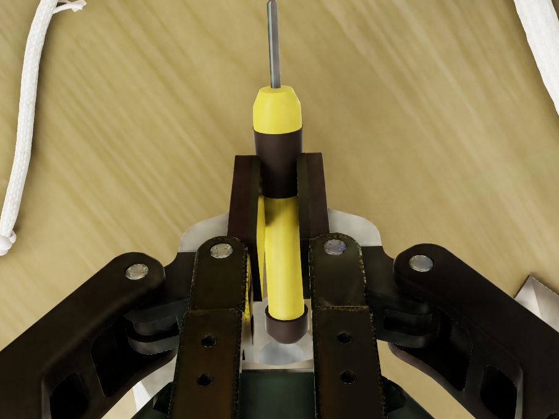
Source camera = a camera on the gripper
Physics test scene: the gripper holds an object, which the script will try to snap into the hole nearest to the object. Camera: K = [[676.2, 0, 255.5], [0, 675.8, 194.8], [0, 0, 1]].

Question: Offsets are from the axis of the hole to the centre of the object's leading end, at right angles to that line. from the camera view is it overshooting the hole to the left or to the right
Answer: to the right
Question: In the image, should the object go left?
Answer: Yes
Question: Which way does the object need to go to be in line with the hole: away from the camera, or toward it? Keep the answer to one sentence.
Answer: It needs to go toward the camera.
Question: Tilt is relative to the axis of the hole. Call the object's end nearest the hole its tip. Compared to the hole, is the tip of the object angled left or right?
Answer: Right.
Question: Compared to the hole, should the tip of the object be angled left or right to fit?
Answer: Left.
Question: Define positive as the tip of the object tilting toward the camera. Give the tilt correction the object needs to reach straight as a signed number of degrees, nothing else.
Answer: -16
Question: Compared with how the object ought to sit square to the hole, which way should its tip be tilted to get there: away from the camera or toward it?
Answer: Away from the camera
